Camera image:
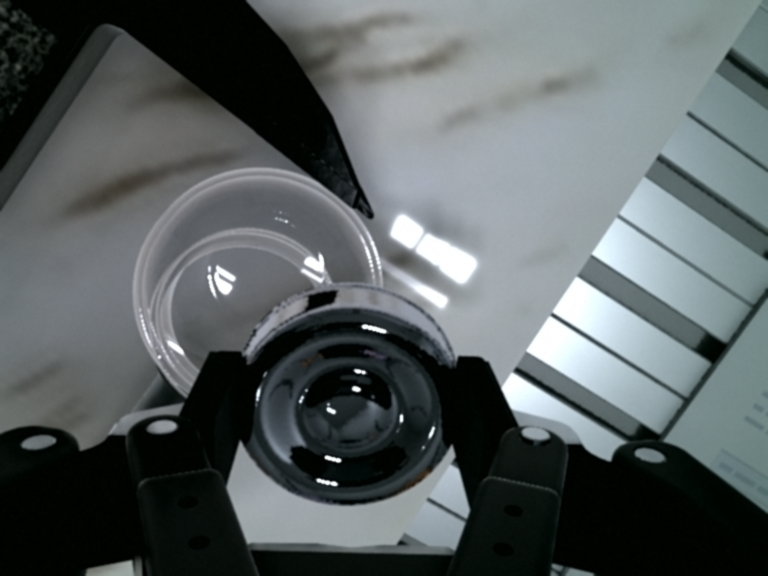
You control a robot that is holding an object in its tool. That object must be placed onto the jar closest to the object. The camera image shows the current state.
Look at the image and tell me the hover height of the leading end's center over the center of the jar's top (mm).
13.4
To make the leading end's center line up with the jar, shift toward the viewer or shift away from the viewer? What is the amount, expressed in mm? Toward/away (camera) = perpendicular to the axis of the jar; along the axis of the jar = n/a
4.8 mm toward
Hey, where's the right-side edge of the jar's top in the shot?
x=336, y=347
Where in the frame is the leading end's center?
x=348, y=384
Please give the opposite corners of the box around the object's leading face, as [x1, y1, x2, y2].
[237, 282, 457, 475]
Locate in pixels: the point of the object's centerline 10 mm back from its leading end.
x=348, y=405
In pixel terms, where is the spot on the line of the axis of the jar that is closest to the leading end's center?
x=236, y=345
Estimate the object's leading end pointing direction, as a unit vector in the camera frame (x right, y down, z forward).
[-0.05, -0.36, 0.93]
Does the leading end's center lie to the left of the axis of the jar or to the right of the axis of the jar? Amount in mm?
27.6 mm right
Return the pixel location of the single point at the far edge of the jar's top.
x=228, y=418
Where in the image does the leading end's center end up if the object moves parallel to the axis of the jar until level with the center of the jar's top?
x=347, y=367
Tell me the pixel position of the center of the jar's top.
x=243, y=330
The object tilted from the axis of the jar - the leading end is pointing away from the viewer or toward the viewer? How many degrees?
9.4° toward
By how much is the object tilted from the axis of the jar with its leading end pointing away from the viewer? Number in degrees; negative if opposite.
-9.4
